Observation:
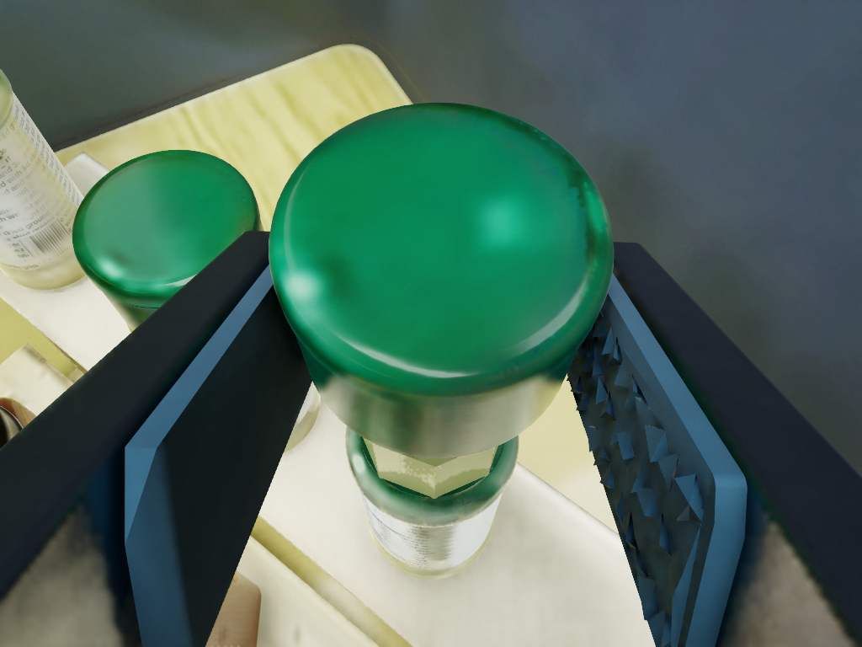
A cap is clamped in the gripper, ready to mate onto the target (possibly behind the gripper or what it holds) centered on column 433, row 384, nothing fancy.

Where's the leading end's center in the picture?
(437, 328)

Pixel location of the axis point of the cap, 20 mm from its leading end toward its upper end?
(441, 242)

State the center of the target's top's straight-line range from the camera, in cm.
12.3 cm

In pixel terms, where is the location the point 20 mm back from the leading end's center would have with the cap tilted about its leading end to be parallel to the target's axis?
(439, 238)

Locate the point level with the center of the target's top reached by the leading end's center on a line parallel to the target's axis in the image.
(435, 418)

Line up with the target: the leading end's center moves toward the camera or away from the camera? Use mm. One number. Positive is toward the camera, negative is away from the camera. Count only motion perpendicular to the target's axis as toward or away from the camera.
-6.1

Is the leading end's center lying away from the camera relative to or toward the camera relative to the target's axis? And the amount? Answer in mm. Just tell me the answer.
Toward, 6.1 mm

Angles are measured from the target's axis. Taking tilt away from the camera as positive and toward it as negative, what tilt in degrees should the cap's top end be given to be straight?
+2°

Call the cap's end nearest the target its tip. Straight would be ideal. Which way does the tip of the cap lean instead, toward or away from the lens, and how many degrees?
Away from the lens, 2°
